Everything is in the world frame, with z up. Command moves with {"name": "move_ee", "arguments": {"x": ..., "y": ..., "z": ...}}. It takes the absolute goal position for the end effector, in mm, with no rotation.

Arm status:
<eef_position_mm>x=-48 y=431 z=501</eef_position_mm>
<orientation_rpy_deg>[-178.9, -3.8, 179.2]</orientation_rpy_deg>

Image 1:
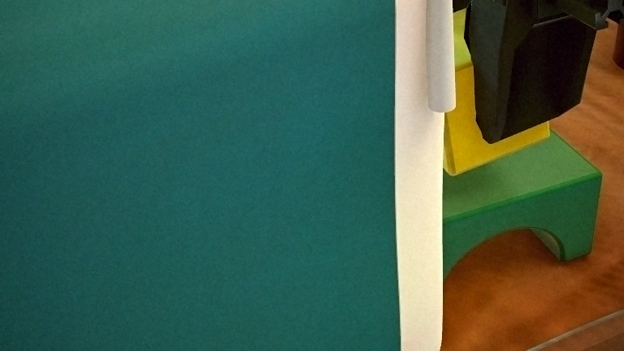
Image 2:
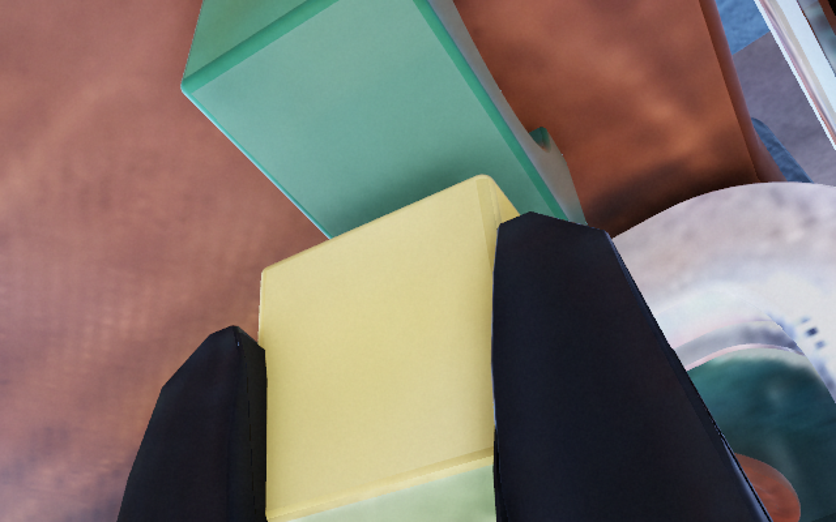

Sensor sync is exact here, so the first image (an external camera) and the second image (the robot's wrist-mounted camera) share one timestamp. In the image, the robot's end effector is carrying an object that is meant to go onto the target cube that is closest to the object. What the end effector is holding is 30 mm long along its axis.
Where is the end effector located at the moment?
x=-48 y=431 z=501

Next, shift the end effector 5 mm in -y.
{"name": "move_ee", "arguments": {"x": -48, "y": 426, "z": 501}}

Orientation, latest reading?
[-178.9, -3.8, 179.2]

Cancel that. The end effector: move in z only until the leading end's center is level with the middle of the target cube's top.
{"name": "move_ee", "arguments": {"x": -48, "y": 431, "z": 488}}
